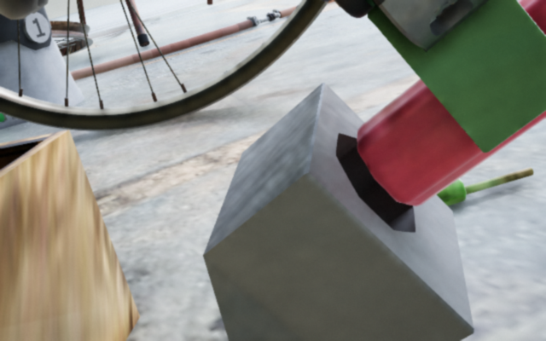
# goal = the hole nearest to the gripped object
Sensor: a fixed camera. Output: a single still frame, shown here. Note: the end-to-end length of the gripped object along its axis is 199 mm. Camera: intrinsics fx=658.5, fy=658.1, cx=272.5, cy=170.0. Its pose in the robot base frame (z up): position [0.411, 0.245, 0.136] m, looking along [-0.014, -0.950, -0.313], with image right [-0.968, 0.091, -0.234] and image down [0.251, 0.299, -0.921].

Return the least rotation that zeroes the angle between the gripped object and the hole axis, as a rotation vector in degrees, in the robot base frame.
[-1, 2, -3]
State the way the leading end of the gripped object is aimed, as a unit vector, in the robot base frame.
[0.84, -0.25, -0.49]
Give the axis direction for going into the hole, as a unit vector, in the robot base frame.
[0.81, -0.30, -0.50]
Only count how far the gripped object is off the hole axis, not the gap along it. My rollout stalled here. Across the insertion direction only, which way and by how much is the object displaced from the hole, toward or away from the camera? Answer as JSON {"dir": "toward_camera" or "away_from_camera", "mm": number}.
{"dir": "away_from_camera", "mm": 2.0}
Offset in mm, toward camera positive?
-2.0 mm
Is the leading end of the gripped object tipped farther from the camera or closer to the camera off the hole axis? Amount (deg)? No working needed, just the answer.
4° closer
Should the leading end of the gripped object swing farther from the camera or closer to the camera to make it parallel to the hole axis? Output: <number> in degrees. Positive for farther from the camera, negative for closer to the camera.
+4
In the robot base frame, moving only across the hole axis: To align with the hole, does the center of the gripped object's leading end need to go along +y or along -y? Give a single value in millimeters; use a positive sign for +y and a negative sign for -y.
+2.2
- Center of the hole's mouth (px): (376, 182)
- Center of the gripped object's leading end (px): (381, 171)
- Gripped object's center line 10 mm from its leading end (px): (414, 147)
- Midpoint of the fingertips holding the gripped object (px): (520, 97)
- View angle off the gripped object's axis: 75°
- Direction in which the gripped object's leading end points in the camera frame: [-0.72, 0.58, 0.38]
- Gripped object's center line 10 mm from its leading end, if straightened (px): (413, 147)
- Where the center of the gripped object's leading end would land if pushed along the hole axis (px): (375, 176)
